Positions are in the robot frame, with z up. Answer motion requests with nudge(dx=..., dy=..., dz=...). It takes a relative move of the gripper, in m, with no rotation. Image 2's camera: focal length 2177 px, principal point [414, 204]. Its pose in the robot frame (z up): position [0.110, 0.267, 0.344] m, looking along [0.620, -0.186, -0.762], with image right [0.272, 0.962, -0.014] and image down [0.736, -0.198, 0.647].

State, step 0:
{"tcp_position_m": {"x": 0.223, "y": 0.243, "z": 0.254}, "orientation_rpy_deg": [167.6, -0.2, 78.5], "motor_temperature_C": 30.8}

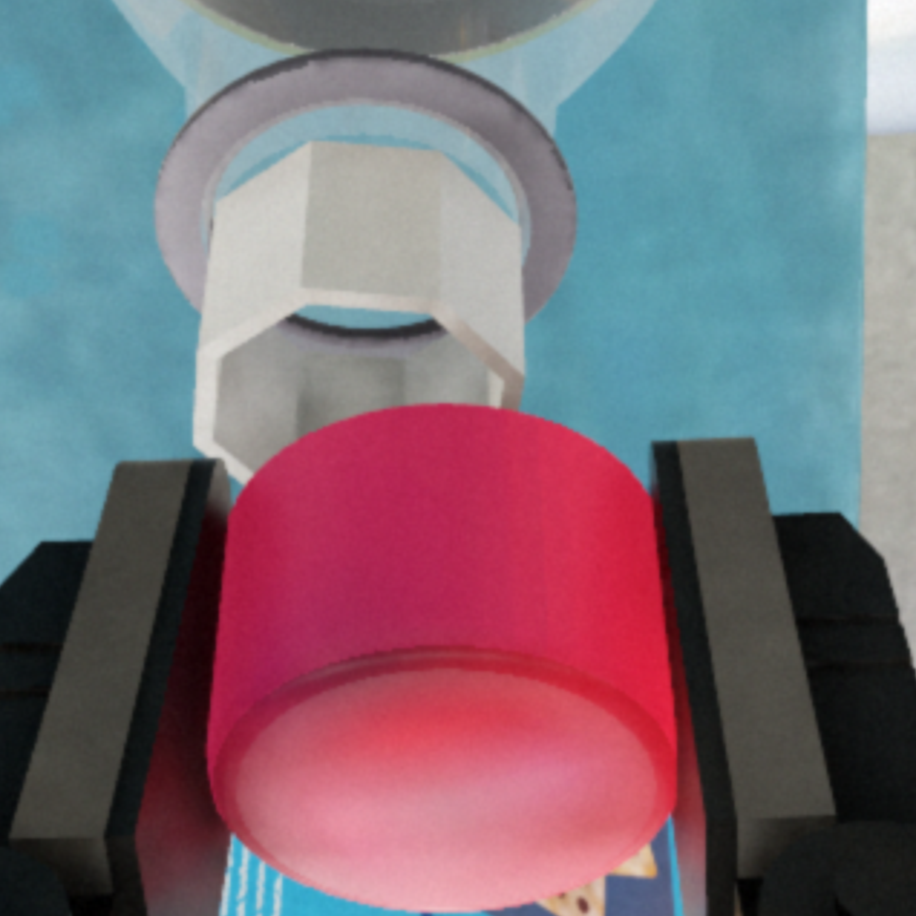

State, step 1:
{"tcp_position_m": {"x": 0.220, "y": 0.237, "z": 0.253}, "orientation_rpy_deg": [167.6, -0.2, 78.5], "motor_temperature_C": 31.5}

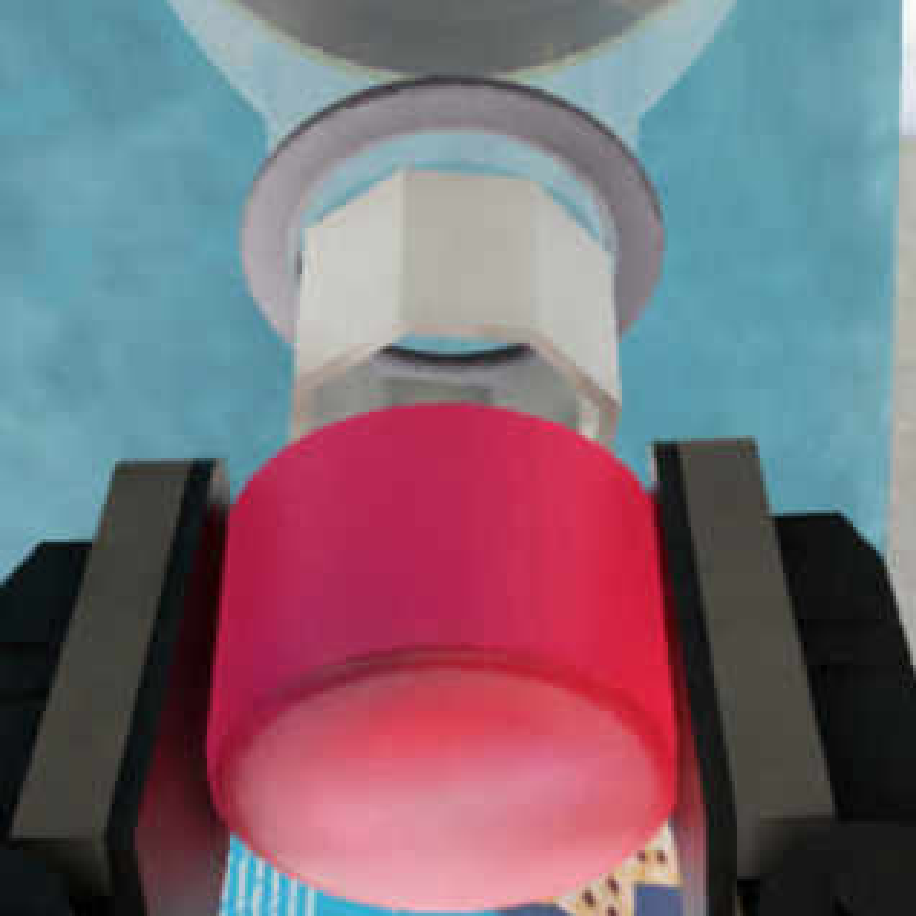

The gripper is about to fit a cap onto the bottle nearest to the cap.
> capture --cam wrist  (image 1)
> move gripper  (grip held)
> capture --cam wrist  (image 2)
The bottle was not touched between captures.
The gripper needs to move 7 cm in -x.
nudge(dx=-0.070, dy=0.000, dz=0.000)
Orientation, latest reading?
[167.6, -0.2, 78.5]
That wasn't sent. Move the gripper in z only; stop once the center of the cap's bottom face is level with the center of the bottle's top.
nudge(dx=0.000, dy=0.000, dz=-0.008)
